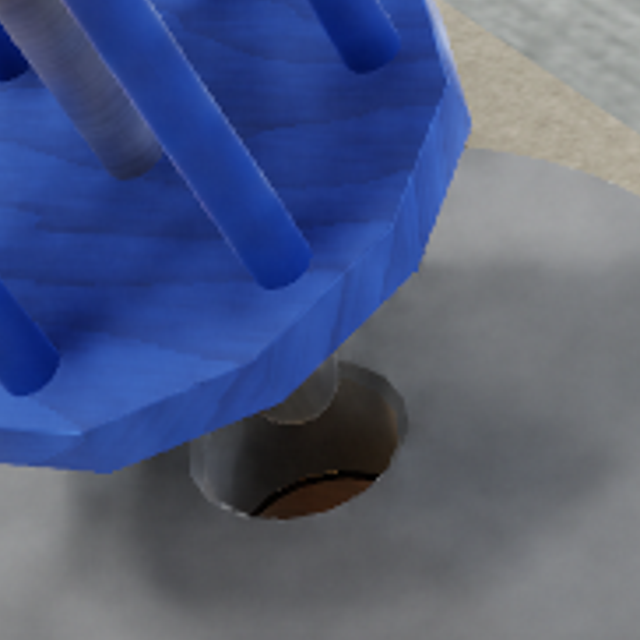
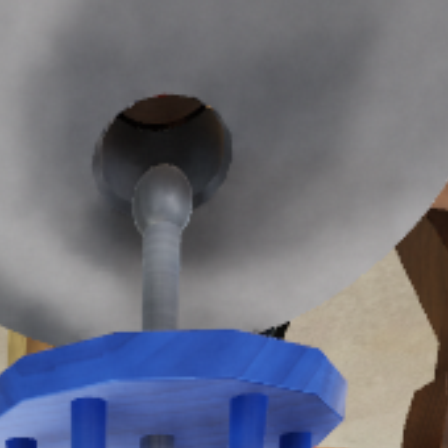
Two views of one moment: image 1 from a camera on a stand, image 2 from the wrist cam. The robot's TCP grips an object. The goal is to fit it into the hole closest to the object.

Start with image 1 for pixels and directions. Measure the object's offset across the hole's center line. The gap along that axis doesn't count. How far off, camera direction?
1 mm too far from the camera.
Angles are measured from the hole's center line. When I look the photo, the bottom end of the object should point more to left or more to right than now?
left
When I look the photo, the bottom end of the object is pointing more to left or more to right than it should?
right
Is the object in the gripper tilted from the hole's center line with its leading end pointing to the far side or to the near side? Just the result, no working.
far side
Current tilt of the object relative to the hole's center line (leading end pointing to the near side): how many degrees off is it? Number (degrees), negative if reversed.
-7
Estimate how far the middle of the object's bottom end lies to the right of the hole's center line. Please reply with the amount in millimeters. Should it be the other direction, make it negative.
2
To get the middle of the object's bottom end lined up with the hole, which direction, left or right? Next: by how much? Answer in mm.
2 mm left
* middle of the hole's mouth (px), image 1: (297, 438)
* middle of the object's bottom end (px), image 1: (310, 403)
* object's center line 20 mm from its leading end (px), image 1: (205, 253)
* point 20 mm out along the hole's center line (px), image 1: (244, 249)
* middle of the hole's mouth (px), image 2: (161, 162)
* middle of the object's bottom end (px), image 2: (162, 168)
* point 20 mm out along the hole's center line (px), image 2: (160, 311)
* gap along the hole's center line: 3 mm
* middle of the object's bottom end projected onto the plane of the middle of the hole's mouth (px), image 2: (163, 149)
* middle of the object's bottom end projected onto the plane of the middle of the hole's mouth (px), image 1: (316, 426)
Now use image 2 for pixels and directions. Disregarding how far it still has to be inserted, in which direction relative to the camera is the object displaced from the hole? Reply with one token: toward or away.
toward
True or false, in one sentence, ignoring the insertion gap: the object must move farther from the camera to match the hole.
True, it must move farther from the camera.
